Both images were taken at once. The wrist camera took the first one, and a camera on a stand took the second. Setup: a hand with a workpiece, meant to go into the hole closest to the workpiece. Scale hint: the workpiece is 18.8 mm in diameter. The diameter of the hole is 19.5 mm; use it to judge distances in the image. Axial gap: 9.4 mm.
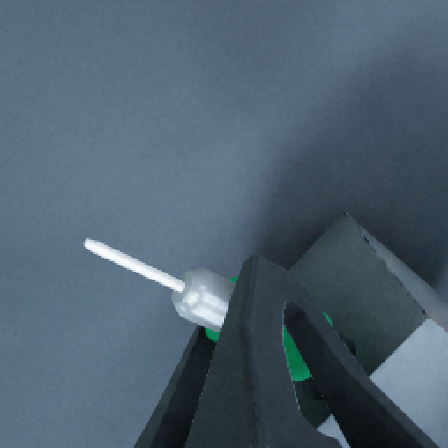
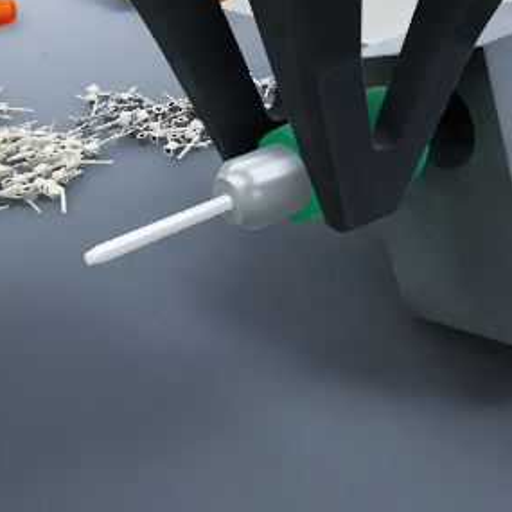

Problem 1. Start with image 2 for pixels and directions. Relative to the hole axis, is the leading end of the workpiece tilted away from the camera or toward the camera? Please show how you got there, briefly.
If it were straight, the workpiece would be seen about 54° from end-on
It's seen about 47° from end-on
Its back end leans 54 - 47 = 7° toward the camera, so its leading end points away from the camera
=> Away
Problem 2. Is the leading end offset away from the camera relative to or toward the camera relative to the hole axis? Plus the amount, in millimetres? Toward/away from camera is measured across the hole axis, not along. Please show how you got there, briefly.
Image 2: leading end at (394, 133), hole at (438, 124)
Image 1: leading end at (310, 347), hole at (327, 366)
Let g be the gap along the axis, d the offset away from image 2's camera, and s the offset downward in image 2
s ≈ -2.0 mm
In image 2 it looks 8.3 mm out along the axis: 0.77 g + 0.64 d + 0.01 s = 8.3
In image 1 it looks -1.7 mm across the axis (down is positive): -1.0 d - 0.03 s = -1.7
Solving: g = 9.3 mm, d = 1.8 mm
=> Away, 1.8 mm
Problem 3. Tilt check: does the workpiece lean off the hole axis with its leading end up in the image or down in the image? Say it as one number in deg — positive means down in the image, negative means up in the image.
2
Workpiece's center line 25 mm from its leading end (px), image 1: (232, 310)
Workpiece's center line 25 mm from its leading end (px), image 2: (296, 173)
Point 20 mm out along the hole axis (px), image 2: (362, 160)
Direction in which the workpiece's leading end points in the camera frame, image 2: [0.64, -0.35, 0.68]
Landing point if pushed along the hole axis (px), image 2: (428, 117)
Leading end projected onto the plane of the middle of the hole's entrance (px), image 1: (335, 363)
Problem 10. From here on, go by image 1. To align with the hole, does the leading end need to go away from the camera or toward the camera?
Away
